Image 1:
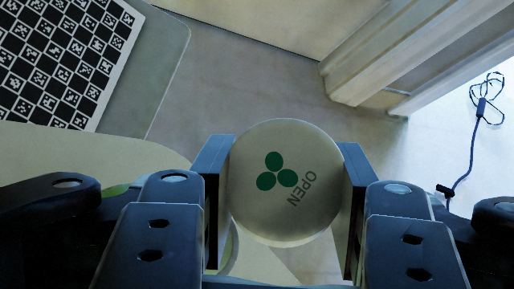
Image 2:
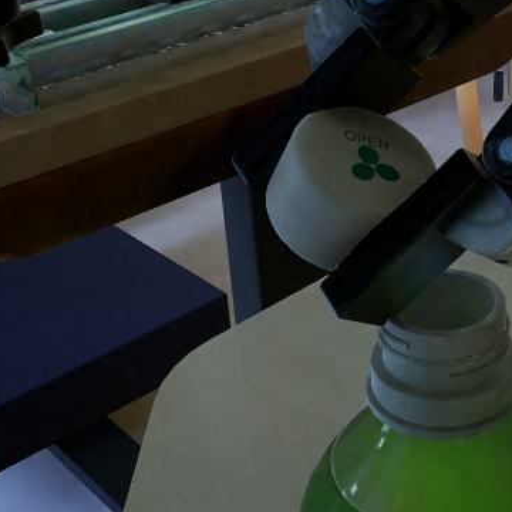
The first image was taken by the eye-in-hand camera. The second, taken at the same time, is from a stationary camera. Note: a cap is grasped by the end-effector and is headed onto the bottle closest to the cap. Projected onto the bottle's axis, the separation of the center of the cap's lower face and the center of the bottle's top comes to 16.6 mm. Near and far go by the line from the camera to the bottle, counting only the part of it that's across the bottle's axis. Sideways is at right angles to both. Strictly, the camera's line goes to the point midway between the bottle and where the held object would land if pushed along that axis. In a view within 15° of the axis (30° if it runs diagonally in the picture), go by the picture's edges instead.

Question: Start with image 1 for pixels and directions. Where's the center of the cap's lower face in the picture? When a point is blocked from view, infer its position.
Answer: [283, 190]
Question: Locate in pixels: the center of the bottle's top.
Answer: [197, 240]
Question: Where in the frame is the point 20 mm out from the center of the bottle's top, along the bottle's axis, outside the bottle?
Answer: [228, 223]
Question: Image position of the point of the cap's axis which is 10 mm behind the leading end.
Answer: [283, 182]
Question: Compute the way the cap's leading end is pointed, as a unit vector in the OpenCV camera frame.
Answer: [0.03, 0.28, 0.96]
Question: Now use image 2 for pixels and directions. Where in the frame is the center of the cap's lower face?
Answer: [337, 218]
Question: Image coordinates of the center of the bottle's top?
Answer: [442, 300]
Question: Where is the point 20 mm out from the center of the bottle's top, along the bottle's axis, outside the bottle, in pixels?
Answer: [440, 211]
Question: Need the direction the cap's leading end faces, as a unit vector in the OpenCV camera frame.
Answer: [-0.39, 0.70, 0.60]
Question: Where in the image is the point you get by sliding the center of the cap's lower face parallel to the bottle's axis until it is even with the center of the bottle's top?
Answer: [342, 291]
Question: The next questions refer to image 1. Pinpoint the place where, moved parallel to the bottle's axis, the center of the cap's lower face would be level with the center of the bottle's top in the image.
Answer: [254, 206]
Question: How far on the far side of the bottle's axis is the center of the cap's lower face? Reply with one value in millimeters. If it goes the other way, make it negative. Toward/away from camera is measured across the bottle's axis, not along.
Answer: 20.7
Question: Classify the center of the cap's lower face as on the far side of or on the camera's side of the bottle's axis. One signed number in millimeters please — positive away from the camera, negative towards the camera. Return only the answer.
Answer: 20.7
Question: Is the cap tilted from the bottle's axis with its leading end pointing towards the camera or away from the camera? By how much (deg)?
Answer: 28° away
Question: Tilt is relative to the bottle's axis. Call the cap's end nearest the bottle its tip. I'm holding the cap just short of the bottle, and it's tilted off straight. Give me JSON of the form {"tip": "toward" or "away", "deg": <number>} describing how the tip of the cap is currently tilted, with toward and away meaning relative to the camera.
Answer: {"tip": "away", "deg": 28}
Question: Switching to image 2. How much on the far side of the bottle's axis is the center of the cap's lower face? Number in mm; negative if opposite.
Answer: 5.4
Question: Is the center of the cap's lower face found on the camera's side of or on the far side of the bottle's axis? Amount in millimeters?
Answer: 5.4 mm to the far side
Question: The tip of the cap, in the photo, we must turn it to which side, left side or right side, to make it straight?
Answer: right
